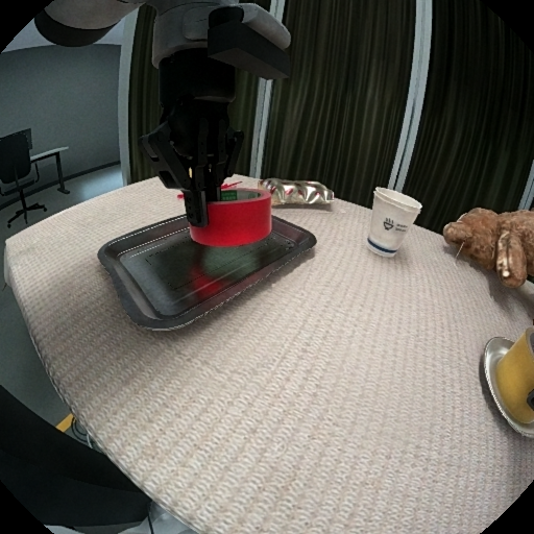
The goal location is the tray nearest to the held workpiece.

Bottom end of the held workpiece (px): (230, 229)
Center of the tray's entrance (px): (209, 240)
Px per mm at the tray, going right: 0.8
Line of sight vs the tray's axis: 61°
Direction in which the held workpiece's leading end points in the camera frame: [0.00, 0.87, 0.50]
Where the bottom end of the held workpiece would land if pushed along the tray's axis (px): (230, 237)

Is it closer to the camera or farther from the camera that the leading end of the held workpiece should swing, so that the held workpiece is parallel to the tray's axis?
Farther

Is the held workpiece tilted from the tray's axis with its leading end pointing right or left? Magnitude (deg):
5° right

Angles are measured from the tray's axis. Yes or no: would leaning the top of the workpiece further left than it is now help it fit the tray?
no

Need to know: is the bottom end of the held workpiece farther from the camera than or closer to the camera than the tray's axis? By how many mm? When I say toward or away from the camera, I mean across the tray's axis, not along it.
Hard to tell from this view: somewhere between 0.0 mm and 12.0 mm farther. I'd look again from closer, or from another side.
